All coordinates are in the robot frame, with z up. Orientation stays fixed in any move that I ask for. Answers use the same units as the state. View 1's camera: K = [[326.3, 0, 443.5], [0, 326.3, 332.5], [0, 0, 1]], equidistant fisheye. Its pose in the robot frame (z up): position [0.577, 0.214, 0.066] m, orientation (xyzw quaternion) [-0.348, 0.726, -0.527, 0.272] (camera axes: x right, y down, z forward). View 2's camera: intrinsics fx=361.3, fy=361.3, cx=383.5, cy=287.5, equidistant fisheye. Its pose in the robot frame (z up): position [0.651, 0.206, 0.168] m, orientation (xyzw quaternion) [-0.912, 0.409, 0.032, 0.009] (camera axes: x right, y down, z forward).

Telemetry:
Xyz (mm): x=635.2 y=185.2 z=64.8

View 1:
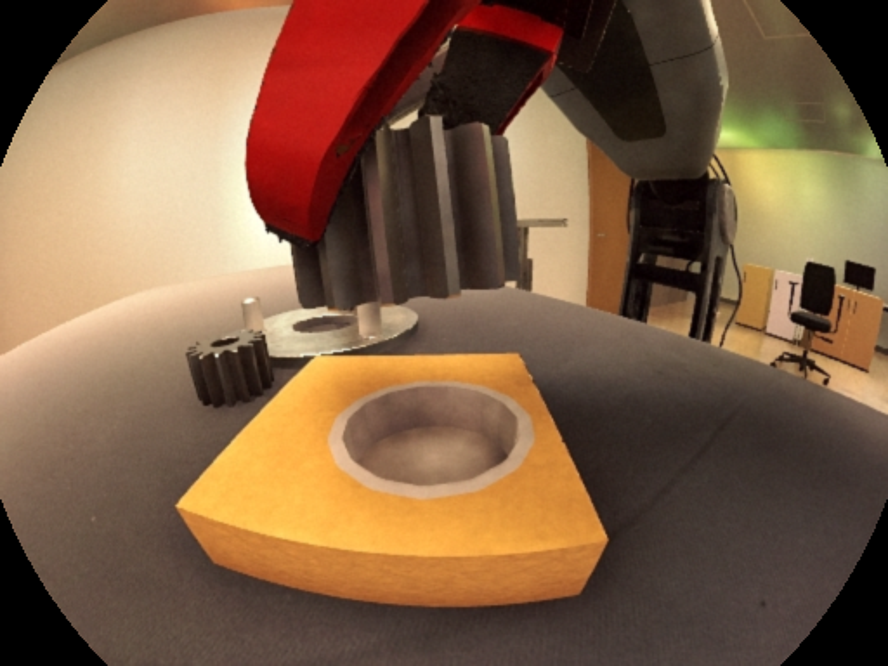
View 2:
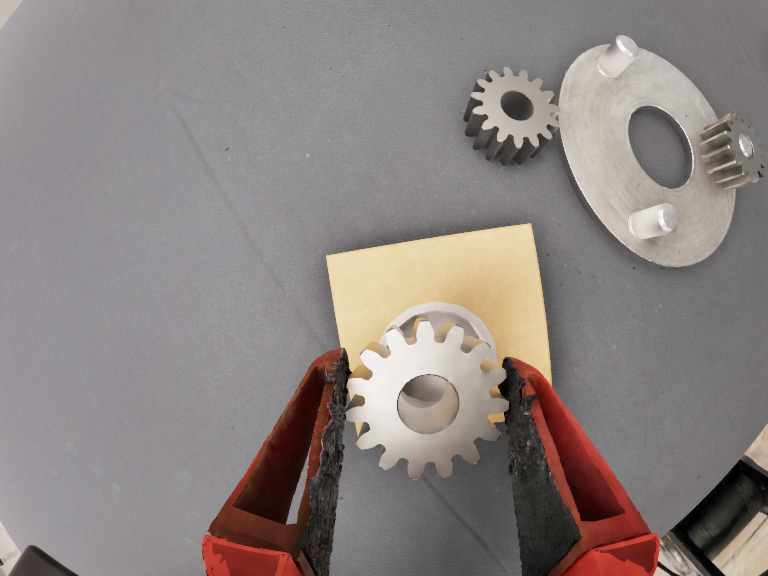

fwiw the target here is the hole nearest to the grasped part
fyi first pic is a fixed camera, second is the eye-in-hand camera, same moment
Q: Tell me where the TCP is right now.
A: x=635.2 y=185.2 z=64.8
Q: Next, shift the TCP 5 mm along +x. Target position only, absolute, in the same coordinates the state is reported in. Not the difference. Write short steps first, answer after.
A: Now at x=635.2 y=185.2 z=64.8
Move by x=5.0 y=0.0 z=0.0
x: 635.2 + 5.0 = 640.2
y: 185.2 + 0.0 = 185.2
z: 64.8 + 0.0 = 64.8
Final answer: x=640.2 y=185.2 z=64.8
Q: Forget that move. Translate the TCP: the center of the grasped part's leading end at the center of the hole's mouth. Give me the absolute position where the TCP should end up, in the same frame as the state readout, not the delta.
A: x=639.4 y=179.1 z=29.1
